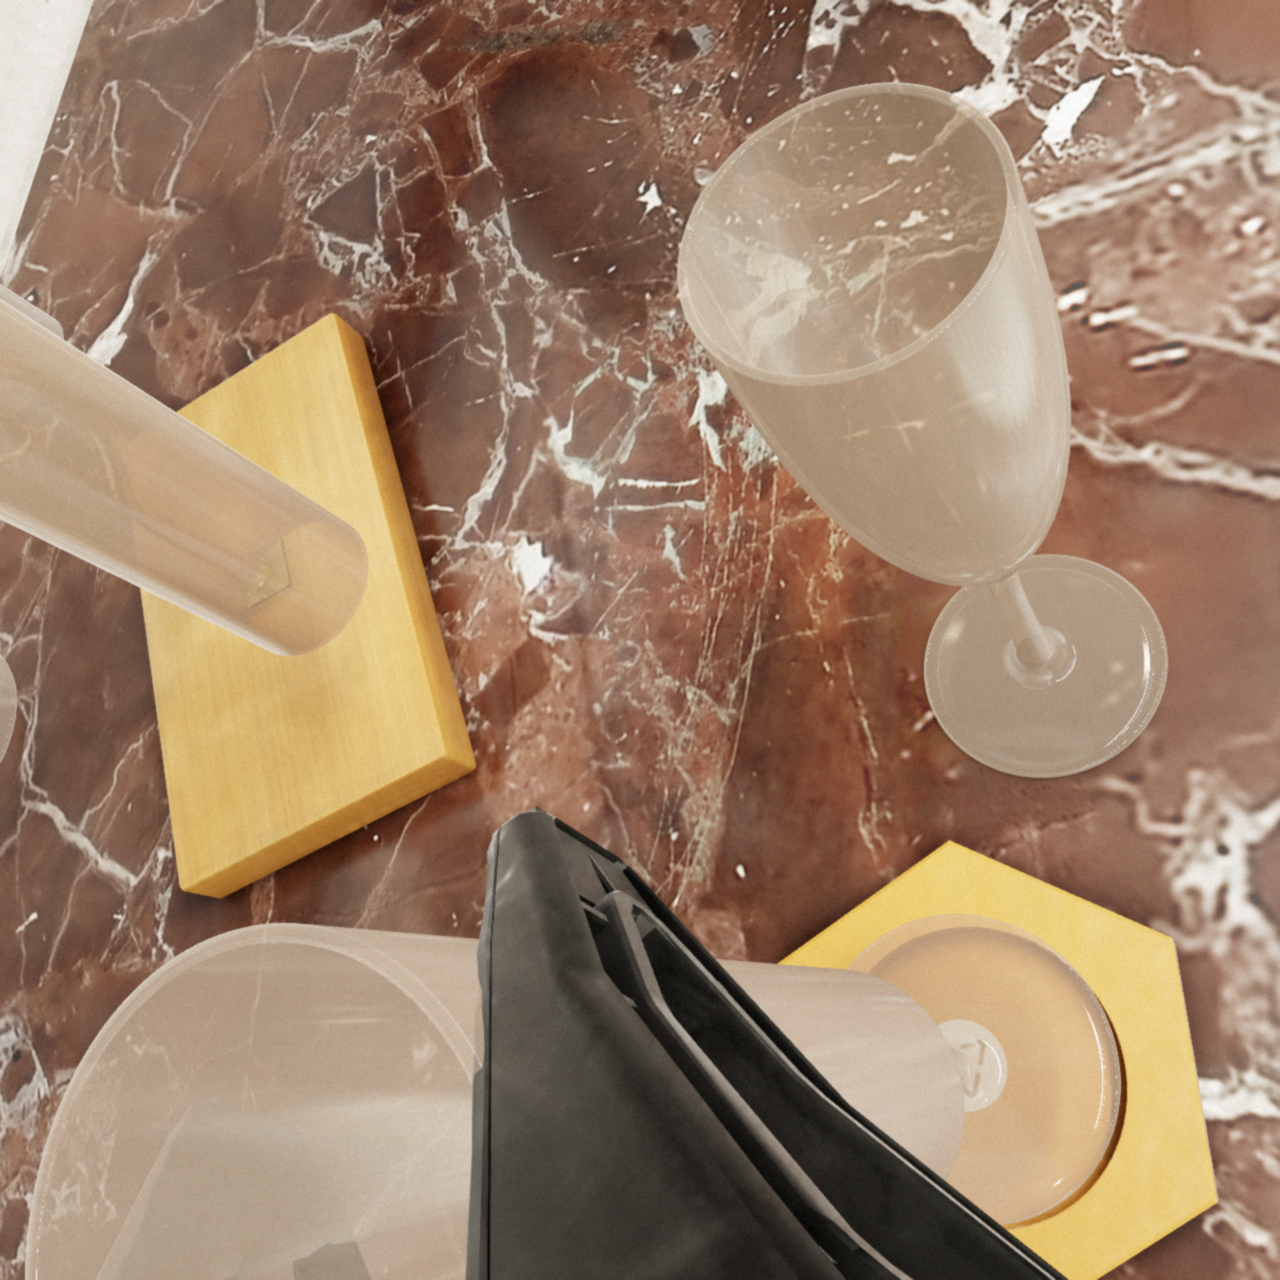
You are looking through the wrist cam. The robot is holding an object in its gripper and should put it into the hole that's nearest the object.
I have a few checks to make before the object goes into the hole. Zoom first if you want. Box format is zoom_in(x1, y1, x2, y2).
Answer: zoom_in(710, 710, 1280, 1280)
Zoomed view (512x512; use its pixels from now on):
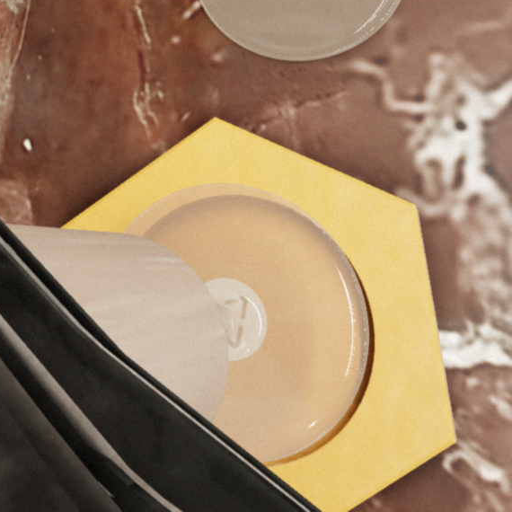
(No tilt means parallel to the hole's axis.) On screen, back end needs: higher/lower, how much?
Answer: Higher, 5°
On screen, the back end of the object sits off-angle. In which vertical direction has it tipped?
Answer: Down
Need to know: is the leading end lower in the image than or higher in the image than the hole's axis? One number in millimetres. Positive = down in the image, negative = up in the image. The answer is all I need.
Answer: -1.0
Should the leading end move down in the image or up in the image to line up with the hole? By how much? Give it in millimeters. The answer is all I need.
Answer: 1.0 mm down
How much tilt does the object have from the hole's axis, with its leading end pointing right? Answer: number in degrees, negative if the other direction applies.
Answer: 1
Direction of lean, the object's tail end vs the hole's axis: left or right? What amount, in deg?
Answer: 1° left
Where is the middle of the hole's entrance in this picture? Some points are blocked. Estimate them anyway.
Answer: [237, 325]
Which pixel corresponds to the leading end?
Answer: [228, 318]
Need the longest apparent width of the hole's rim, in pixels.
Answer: 280
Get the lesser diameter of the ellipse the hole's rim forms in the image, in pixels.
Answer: 254
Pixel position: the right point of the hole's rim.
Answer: [373, 323]
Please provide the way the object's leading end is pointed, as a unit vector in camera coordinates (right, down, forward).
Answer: [0.43, 0.25, 0.87]
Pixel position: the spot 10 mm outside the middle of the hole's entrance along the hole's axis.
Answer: [230, 324]
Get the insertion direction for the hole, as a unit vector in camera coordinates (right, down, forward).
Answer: [0.42, 0.32, 0.85]
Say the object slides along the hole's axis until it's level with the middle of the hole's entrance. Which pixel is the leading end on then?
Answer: [247, 322]
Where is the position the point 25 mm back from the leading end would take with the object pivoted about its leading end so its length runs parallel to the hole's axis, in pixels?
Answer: [208, 315]
